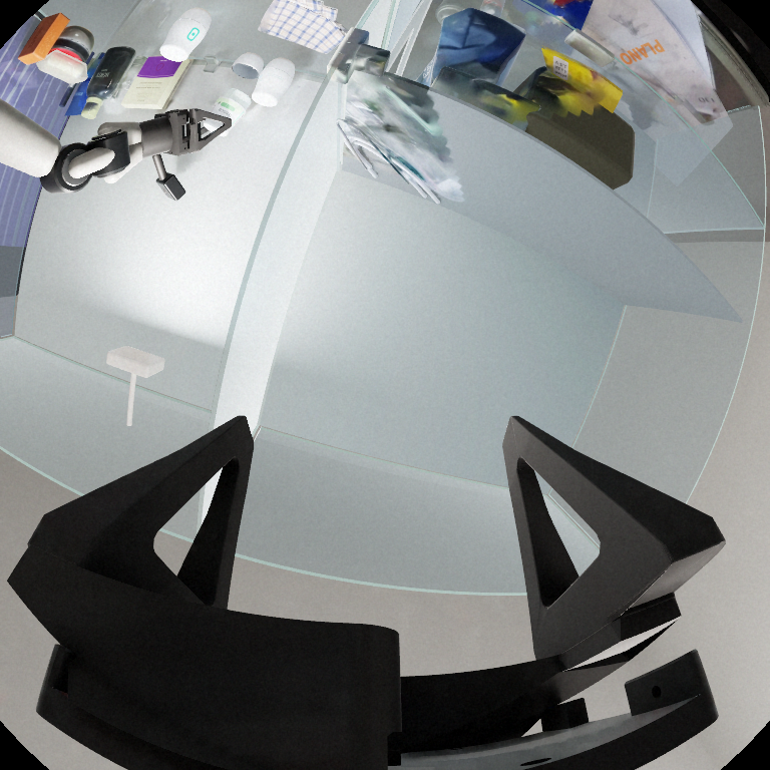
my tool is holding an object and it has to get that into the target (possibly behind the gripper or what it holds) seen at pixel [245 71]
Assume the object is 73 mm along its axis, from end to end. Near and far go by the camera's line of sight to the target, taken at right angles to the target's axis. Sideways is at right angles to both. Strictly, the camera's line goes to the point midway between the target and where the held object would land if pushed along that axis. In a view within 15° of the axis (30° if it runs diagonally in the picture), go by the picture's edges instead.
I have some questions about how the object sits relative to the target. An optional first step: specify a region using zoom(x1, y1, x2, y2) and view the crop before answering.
zoom(180, 50, 300, 170)
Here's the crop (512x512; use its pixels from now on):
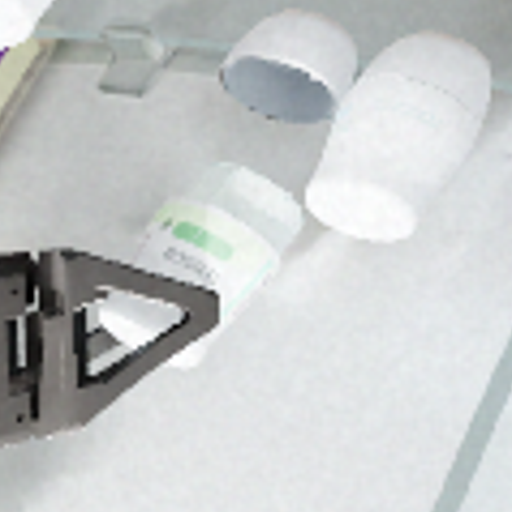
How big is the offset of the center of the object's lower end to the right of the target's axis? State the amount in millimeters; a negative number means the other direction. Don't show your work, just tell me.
12.9
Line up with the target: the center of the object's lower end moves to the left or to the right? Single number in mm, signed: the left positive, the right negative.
12.9
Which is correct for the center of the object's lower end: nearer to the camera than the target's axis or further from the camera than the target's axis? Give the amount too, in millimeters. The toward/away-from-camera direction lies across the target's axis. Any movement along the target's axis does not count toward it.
Unclear from this view: somewhere between 19.0 mm nearer and 3.0 mm nearer. A closer look or another angle would help.
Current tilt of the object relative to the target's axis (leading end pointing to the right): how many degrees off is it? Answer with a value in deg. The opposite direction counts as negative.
11
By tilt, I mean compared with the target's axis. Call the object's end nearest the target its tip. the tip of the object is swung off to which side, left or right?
right
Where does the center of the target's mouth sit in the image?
(279, 90)
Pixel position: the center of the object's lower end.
(256, 194)
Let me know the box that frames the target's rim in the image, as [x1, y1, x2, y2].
[224, 58, 334, 121]
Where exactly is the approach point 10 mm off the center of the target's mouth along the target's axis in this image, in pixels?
(268, 109)
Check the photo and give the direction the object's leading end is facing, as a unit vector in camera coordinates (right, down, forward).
[0.51, -0.84, -0.16]
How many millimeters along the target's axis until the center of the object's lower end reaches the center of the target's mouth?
52.6 mm
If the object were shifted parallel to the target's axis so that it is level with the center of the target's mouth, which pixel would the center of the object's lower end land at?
(313, 92)
